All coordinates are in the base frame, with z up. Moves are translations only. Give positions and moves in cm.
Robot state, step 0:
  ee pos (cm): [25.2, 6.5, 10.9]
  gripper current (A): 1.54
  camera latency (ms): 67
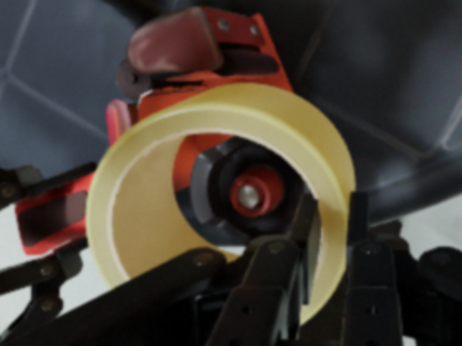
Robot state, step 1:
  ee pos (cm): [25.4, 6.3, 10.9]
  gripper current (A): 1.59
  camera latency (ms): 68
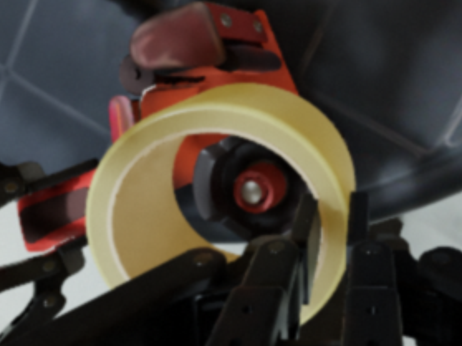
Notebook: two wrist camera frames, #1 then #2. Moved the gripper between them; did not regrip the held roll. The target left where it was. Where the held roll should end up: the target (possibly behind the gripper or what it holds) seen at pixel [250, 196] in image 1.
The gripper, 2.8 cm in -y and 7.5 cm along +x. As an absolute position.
[32.9, 3.5, 10.9]

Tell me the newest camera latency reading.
68 ms
